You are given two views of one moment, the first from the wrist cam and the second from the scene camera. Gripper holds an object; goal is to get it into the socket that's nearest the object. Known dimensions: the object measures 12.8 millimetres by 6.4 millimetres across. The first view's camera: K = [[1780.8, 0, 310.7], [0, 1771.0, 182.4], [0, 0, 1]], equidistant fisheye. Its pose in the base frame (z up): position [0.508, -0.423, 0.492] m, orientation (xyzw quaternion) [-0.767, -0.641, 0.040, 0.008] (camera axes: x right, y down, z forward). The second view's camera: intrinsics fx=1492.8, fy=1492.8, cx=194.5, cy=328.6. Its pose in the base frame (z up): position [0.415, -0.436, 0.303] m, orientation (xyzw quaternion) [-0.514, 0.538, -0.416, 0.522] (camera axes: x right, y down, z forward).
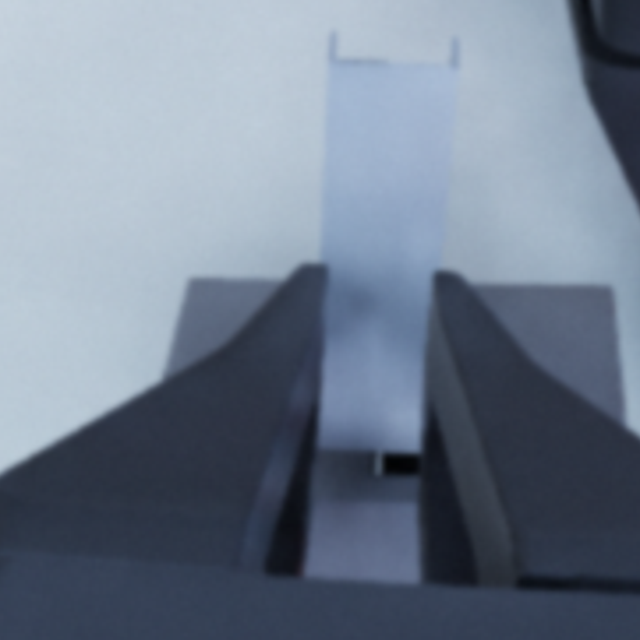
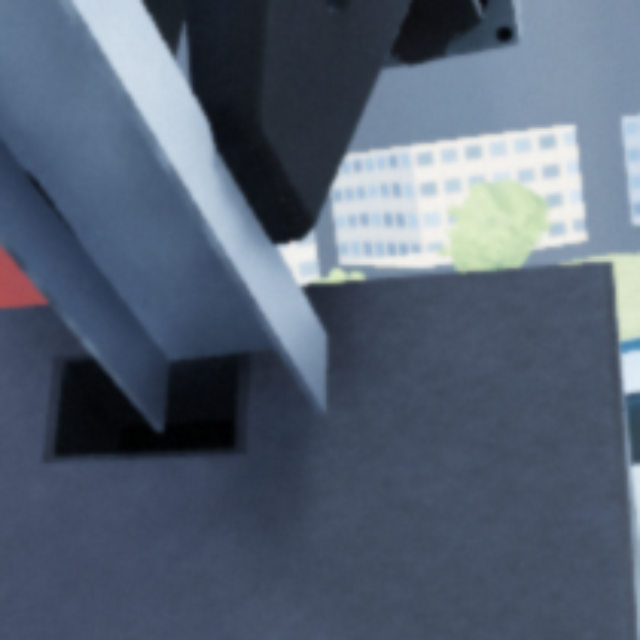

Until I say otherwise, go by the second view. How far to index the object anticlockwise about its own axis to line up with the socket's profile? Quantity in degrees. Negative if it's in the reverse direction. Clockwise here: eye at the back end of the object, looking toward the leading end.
-1

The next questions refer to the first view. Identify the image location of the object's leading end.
(368, 432)

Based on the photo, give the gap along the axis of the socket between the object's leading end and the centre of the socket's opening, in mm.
2.9

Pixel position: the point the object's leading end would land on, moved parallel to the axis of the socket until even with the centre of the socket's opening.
(368, 452)

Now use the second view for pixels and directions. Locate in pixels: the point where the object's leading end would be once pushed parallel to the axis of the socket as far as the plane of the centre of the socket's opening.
(251, 398)

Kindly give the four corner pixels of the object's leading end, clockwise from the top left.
(162, 355), (327, 335), (325, 414), (156, 431)

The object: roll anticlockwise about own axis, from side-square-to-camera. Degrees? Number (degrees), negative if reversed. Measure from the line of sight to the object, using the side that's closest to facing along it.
-33

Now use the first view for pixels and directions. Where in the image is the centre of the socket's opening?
(440, 454)

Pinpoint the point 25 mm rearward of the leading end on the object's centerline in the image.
(380, 259)

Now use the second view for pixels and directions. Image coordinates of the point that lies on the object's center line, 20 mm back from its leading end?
(141, 238)

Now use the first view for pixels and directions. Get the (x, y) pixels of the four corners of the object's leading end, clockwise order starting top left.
(314, 411), (424, 417), (423, 454), (311, 447)

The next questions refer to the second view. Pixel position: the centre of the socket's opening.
(146, 403)

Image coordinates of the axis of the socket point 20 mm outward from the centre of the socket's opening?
(50, 288)

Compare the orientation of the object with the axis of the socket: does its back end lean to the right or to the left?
left

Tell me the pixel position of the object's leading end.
(241, 383)

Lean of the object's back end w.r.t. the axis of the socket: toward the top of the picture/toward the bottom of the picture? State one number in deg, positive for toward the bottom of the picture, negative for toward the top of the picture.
-5

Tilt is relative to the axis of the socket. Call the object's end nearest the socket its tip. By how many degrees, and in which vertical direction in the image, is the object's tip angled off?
5° down

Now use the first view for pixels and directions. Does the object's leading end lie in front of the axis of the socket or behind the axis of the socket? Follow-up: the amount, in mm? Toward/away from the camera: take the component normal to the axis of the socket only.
0.4 mm behind

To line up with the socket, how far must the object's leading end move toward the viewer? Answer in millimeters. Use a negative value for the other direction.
0.4

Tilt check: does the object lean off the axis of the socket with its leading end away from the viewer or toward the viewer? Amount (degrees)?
5° away

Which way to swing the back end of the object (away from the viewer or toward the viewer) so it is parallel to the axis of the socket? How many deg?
5° away
